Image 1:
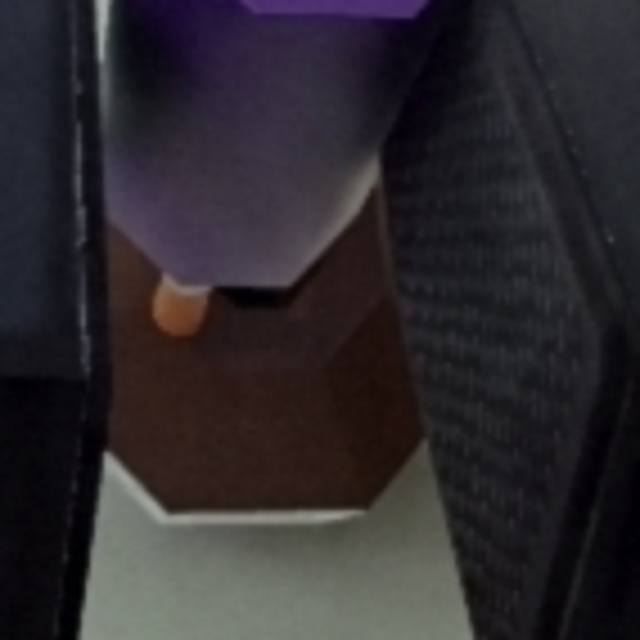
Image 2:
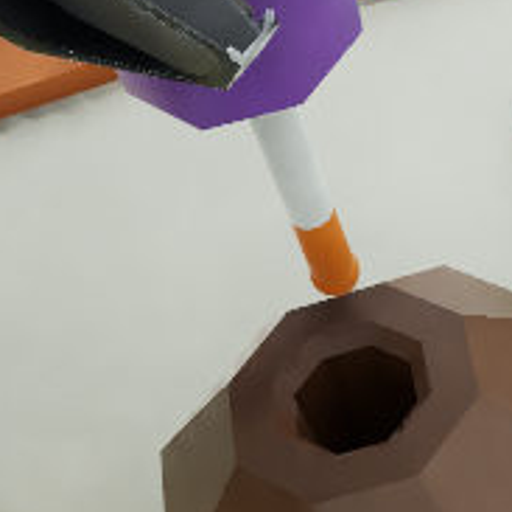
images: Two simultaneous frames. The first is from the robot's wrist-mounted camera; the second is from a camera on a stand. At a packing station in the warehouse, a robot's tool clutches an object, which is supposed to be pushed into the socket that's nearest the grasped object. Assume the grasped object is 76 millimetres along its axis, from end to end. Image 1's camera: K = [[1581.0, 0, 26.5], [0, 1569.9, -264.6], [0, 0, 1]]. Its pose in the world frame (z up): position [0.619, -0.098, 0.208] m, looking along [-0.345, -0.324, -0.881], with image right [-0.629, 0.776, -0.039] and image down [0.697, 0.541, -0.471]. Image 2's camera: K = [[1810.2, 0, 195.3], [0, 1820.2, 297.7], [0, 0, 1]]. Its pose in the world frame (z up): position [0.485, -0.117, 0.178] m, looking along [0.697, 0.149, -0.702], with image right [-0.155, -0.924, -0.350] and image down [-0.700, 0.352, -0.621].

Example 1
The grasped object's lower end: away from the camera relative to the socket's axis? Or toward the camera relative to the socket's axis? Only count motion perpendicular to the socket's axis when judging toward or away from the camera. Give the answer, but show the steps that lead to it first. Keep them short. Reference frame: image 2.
Leading end at (340, 284), socket at (349, 389)
Gap along the axis ≈ 2.1 mm
Pushed straight in, it lands at (346, 299)
Its miss has a component of 82.4 px away from the camera
Scale that way ≈ 8.36 px/mm
Offset = 82.4 / 8.36 = 9.9 mm
Answer: away

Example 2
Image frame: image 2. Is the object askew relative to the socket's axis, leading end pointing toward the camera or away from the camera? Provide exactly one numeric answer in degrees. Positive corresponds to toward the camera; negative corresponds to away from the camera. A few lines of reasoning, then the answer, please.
Leading end at (340, 284)
30 mm back along its center line: (258, 77)
If it were straight, that would be at (228, 45)
The difference has a component of 38.6 px toward the camera
At about 8.08 px/mm, that's 38.6 / 8.08 = 4.8 mm
Its top leans asin(4.8 / 30) = 9° that way, so its leading end points away from the camera
Answer: -9

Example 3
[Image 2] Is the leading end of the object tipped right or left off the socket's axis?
left
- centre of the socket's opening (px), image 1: (259, 242)
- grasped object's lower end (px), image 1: (176, 315)
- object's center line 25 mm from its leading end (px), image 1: (207, 215)
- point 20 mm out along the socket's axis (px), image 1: (282, 196)
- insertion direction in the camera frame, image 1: [0.04, 0.47, 0.88]
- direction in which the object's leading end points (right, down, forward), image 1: [-0.02, 0.60, 0.80]
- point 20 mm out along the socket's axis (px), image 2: (276, 241)
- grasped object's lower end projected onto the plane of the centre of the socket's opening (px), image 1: (175, 318)

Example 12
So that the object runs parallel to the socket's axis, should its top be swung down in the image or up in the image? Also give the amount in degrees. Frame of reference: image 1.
down, 9 degrees
